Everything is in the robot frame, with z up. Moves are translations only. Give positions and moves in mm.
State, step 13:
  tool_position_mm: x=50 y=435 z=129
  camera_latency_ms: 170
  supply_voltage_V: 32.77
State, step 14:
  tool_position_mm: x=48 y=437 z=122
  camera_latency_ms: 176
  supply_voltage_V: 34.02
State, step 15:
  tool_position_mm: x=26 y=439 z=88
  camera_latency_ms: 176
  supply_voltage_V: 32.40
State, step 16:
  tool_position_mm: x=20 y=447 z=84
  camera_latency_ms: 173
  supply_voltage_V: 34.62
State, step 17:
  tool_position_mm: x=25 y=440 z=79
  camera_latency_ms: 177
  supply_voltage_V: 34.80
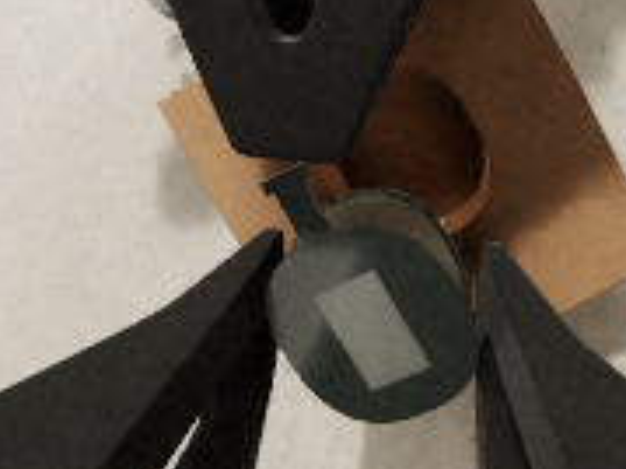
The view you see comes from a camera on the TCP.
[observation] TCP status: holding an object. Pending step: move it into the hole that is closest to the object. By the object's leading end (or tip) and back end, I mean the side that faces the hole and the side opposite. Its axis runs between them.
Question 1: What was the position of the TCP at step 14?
x=48 y=437 z=122
